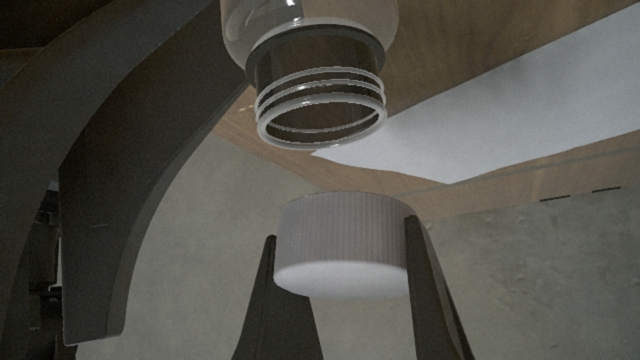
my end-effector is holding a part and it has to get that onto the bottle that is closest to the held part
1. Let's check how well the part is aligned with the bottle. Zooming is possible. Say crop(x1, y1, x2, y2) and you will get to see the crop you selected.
crop(150, 20, 490, 360)
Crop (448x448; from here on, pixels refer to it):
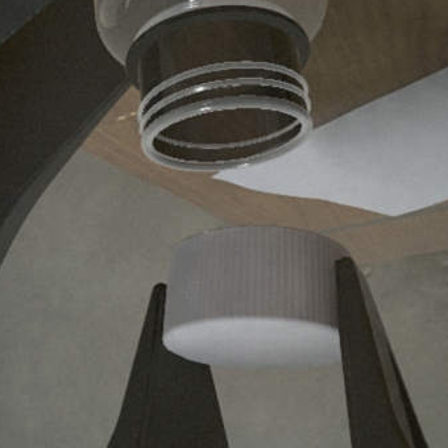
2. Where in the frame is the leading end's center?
(255, 260)
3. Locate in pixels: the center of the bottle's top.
(227, 143)
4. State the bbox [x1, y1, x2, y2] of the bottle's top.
[141, 104, 312, 173]
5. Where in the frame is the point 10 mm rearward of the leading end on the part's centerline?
(254, 307)
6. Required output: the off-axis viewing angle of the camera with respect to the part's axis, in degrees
68
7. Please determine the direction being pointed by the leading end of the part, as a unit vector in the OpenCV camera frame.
[0.04, -0.89, 0.45]
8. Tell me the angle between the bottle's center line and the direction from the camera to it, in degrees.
68
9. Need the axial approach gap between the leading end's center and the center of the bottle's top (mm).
20.5
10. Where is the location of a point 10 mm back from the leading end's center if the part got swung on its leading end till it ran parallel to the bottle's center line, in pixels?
(261, 309)
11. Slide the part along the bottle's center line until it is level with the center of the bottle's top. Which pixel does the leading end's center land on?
(243, 166)
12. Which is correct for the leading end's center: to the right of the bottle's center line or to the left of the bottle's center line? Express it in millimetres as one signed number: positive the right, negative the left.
2.7
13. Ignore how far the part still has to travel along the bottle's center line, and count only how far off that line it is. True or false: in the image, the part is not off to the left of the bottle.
True
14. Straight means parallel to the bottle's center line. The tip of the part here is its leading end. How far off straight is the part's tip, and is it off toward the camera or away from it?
12°, away from the camera
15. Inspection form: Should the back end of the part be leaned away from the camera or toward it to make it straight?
The back end should be leaned 12° away from the camera.
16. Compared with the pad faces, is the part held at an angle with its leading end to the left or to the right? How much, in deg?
1 degree right
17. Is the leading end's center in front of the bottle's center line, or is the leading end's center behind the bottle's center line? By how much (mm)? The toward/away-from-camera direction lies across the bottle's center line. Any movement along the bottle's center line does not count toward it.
13.7 mm behind
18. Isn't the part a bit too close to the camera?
No
